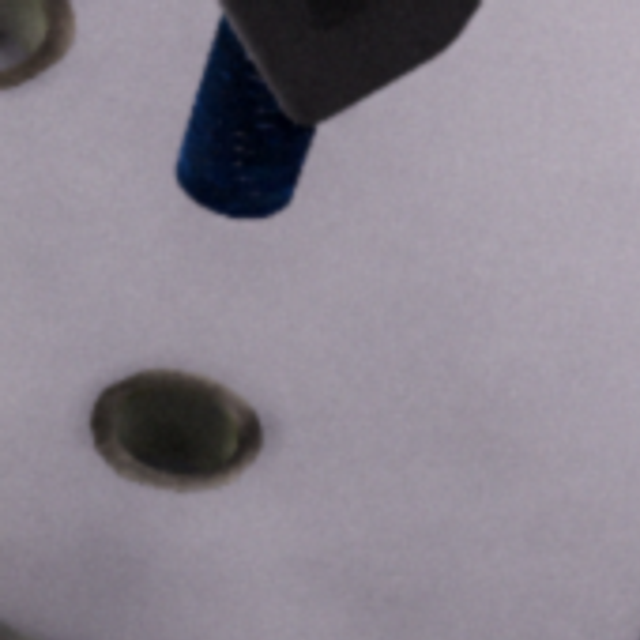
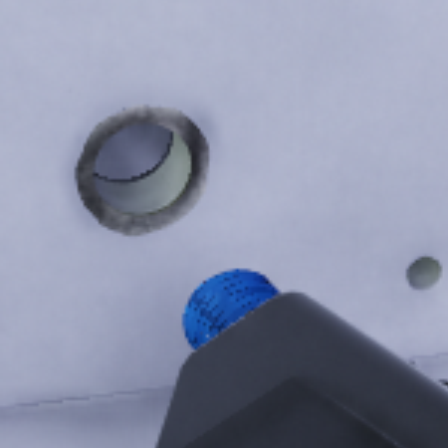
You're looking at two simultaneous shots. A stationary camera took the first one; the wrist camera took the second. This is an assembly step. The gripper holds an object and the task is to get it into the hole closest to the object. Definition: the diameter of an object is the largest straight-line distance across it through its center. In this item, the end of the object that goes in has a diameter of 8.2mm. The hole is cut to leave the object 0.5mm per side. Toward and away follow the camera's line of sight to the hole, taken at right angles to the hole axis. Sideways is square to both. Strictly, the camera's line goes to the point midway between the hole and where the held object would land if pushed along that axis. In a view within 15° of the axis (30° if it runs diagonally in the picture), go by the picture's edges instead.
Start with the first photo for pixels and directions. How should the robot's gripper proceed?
Tilt the object's rear end 4.9° left, pivoting on its leading end. Shift the object 0.6 mm left and 1.6 mm farther from the camera. Then guide it straight in.
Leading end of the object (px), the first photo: (234, 181)
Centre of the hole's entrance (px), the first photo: (176, 429)
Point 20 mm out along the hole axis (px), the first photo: (210, 251)
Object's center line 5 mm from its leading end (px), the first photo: (250, 129)
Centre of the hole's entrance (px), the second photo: (143, 170)
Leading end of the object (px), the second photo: (230, 313)
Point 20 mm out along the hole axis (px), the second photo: (191, 255)
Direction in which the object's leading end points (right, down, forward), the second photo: [-0.40, -0.30, 0.87]
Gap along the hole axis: 28.9 mm
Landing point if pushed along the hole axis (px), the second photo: (155, 182)
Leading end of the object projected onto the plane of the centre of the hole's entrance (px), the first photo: (182, 446)
